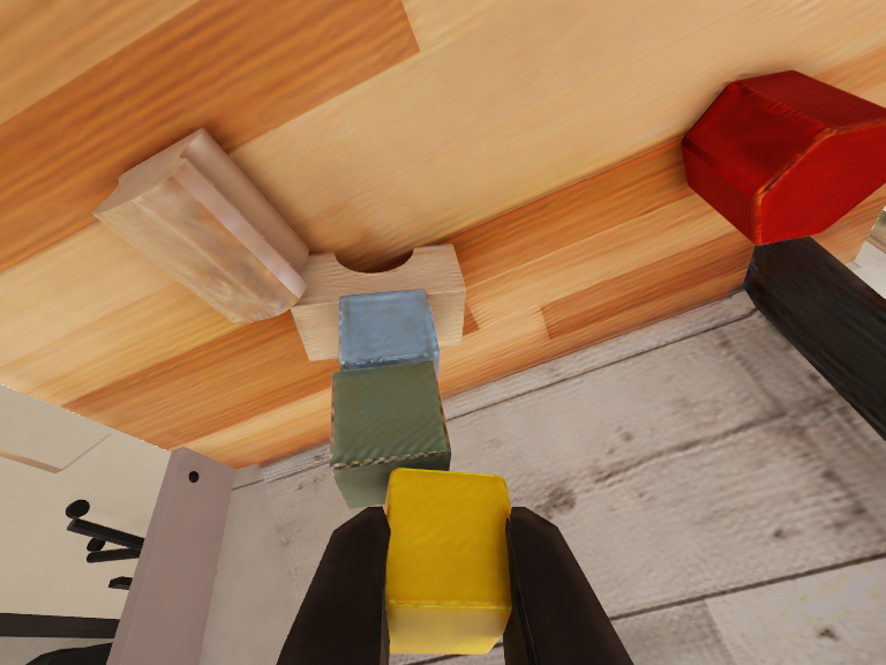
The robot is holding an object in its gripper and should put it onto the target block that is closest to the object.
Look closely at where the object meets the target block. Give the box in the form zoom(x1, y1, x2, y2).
zoom(200, 275, 590, 665)
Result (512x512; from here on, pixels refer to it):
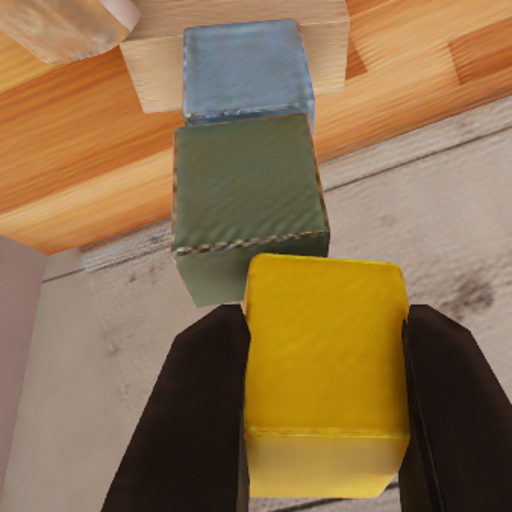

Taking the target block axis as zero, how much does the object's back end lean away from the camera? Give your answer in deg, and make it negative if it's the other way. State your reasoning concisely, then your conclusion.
If it were straight, the object would be seen about 71° from end-on
It's seen about 60° from end-on
Its back end leans 71 - 60 = 11° towards the camera, so its leading end points away from the camera
=> -11

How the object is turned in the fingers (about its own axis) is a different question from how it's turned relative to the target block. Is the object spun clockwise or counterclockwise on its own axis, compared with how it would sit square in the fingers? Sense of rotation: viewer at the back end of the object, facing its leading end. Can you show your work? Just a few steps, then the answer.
Across its leading end, its midline runs from [244, 292] to [382, 301]
Square in the fingers, that would run from [244, 298] to [384, 295]
So it's rolled about 8° clockwise
=> clockwise

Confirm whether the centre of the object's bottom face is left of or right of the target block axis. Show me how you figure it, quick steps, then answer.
Leading end at [314, 297], target block at [257, 274]
Gap along the axis ≈ 5.9 mm
Pushed straight on, it lands at [310, 268]
Its miss has a component of 53.8 px right
Scale that way ≈ 4.85 px/mm
Offset = 53.8 / 4.85 = 11.1 mm
=> right

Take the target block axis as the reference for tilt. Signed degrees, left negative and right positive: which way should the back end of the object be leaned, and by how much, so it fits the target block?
+7°

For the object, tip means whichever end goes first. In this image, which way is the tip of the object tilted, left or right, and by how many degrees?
Right, 7 degrees

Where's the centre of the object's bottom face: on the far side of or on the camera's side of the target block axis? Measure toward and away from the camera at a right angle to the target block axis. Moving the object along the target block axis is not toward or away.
far side

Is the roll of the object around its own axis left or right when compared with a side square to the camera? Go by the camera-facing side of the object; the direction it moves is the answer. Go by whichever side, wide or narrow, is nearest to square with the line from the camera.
right

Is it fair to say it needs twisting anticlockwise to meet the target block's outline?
Yes
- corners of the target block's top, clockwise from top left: [168, 254], [332, 231], [326, 289], [193, 310]
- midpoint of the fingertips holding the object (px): [322, 346]
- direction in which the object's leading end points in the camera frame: [-0.04, -0.61, 0.79]
